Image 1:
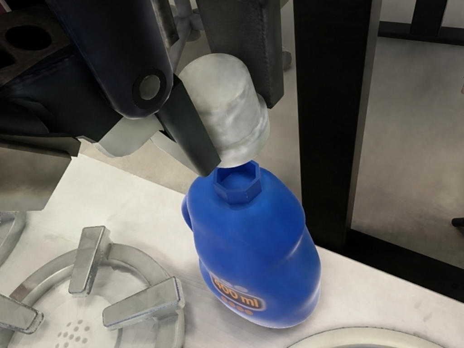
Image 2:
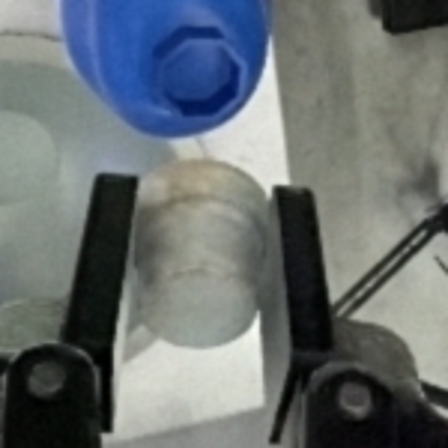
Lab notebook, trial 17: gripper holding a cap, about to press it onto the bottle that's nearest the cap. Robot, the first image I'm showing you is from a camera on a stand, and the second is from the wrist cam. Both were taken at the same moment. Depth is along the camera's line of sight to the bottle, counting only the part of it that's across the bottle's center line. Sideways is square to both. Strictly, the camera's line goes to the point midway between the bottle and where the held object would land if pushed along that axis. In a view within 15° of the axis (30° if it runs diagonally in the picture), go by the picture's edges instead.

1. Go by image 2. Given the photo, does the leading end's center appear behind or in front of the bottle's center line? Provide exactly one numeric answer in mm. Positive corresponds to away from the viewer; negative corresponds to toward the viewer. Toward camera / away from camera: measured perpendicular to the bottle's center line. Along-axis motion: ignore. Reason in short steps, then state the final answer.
Image 2: leading end at (200, 212), bottle at (202, 81)
Image 1: leading end at (229, 132), bottle at (236, 173)
Let g be the gap along the axis, d the offset away from image 2's camera, and s the offset to the right in image 2
s ≈ -10.2 mm
In image 2 it looks 20.4 mm out along the axis: 0.44 g + 0.89 d + 0.06 s = 20.4
In image 1 it looks 12.7 mm out along the axis: 0.67 g - 0.37 d + 0.65 s = 12.7
Solving: g = 32.9 mm, d = 7.3 mm
Answer: 7.3
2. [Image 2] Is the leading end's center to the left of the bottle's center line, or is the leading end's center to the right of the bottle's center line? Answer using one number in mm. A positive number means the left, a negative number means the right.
10.2
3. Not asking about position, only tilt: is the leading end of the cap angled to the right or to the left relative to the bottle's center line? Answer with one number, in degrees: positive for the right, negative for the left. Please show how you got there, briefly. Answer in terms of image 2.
Leading end at (200, 212)
20 mm back along its center line: (197, 295)
If it were straight, that would be at (224, 280)
The difference has a component of 31.5 px to the left
At about 6.33 px/mm, that's 31.5 / 6.33 = 5.0 mm
Its tail end leans asin(5.0 / 20) = 14° that way, so its leading end points to the right
Answer: 14
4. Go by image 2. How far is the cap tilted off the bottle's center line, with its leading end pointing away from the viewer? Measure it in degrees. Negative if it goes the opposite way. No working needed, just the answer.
-3
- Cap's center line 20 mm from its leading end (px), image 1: (213, 90)
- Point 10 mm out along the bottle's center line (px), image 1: (231, 156)
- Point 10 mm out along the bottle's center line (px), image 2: (212, 102)
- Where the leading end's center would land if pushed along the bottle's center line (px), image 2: (169, 128)
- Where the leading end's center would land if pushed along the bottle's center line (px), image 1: (245, 196)
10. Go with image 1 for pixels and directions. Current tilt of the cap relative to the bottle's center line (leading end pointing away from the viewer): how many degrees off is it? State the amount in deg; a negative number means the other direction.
14
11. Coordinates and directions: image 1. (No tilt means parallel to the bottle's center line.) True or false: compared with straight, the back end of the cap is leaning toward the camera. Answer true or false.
true
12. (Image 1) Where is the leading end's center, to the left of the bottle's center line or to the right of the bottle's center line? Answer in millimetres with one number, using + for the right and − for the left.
1.2
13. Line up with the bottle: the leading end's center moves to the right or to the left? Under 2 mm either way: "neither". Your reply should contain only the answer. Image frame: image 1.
neither
